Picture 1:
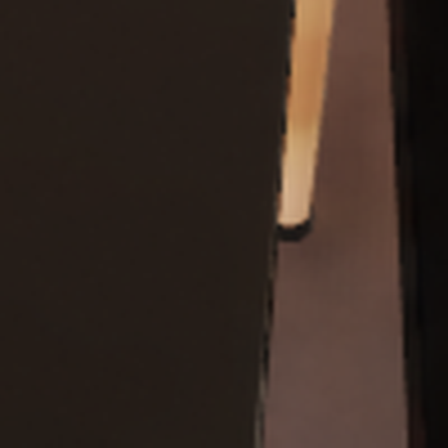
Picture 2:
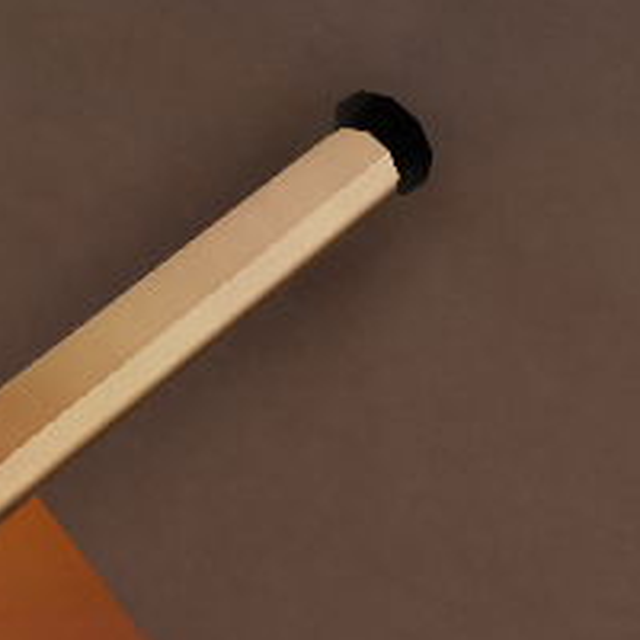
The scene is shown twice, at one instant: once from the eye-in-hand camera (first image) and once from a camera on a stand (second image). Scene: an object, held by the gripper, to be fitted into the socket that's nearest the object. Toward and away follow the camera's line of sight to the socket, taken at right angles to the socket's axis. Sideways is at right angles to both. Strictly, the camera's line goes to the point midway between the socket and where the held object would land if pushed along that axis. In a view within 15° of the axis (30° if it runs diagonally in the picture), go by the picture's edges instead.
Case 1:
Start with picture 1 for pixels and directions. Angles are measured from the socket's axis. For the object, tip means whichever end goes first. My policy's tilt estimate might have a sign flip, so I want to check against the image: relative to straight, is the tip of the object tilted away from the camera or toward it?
The tip is tilted away from the camera.
